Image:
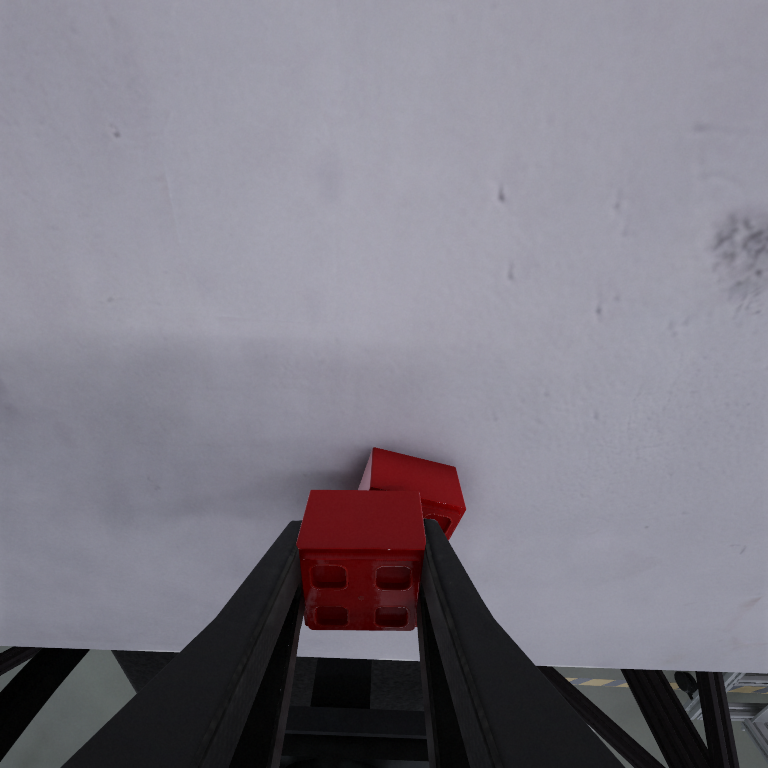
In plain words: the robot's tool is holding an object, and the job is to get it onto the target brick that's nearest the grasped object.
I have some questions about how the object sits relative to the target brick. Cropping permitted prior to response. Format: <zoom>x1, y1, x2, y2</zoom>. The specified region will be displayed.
<zoom>210, 380, 550, 720</zoom>
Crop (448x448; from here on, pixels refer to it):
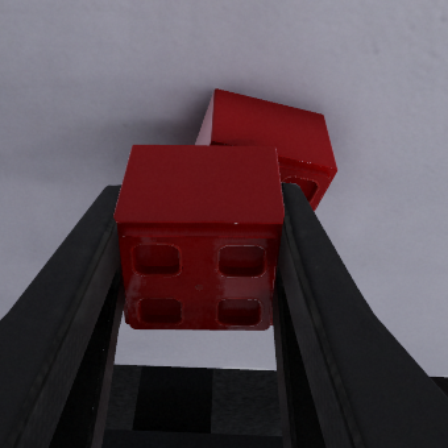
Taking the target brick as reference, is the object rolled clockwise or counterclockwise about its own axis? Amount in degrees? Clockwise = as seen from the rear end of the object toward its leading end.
Counterclockwise, 15.3 degrees
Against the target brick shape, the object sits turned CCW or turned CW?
CCW
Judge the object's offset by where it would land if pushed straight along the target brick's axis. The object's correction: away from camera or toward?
Away from the camera.
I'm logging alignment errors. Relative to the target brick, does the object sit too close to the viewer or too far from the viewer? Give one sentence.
It sits too close to the viewer.
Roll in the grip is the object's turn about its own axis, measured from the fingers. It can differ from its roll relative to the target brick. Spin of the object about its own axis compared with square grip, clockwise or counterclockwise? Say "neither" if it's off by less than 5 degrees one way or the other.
neither
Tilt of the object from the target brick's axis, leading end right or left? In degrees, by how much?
Left, 0.9 degrees
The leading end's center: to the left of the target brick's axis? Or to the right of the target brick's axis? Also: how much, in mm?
Left, 12 mm
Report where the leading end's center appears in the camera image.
(204, 196)
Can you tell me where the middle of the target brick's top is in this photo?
(255, 206)
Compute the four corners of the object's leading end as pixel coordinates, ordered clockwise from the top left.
(131, 143), (276, 145), (268, 242), (140, 240)
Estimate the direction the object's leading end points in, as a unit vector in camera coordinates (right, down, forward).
[0.00, -0.44, 0.90]
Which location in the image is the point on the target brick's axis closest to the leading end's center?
(256, 217)
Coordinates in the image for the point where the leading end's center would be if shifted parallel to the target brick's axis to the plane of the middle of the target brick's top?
(205, 185)
